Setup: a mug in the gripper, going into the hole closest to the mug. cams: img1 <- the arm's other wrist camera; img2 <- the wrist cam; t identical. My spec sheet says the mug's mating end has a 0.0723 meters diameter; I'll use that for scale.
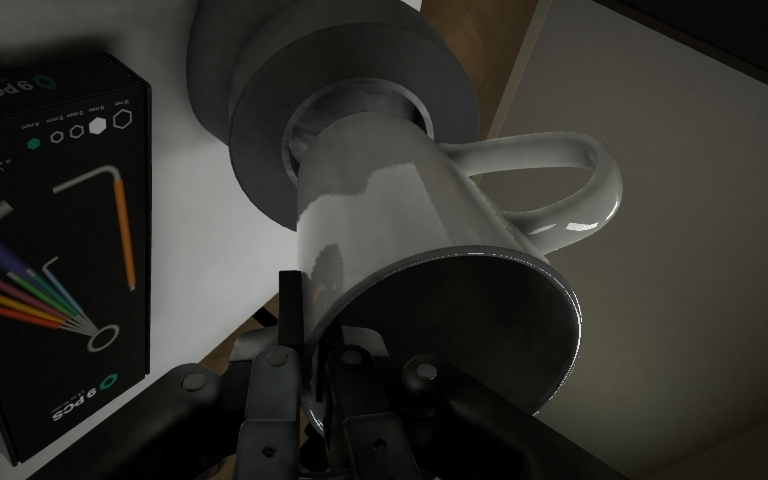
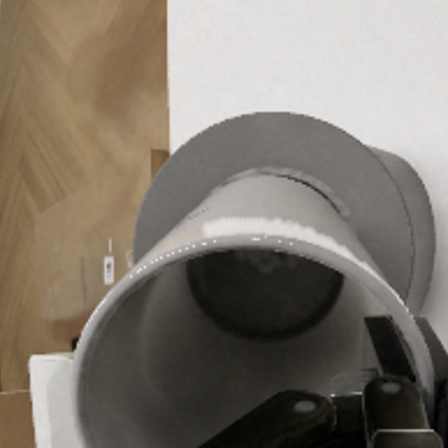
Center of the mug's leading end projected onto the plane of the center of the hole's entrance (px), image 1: (360, 148)
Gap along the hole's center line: 28.0 mm
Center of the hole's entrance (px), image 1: (359, 148)
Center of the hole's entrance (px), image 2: (271, 254)

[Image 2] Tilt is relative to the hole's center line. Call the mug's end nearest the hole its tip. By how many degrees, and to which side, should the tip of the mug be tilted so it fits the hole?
2.0° to the right

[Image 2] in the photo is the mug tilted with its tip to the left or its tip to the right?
left
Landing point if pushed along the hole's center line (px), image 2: (270, 254)
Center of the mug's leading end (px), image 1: (370, 181)
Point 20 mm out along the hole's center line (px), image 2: (269, 258)

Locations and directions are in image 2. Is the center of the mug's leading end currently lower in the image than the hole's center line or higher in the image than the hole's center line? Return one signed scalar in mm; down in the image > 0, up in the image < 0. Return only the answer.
+0.1
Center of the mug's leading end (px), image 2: (266, 259)
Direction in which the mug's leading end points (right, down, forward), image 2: [-0.02, -0.41, 0.91]
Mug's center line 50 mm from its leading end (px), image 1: (391, 234)
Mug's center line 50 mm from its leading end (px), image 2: (262, 301)
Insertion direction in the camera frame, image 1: [-0.20, -0.68, 0.70]

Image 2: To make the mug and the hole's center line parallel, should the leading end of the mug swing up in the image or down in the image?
Down

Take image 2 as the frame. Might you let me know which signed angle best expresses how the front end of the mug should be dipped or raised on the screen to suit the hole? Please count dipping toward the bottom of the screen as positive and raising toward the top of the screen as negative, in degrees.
+11.7°
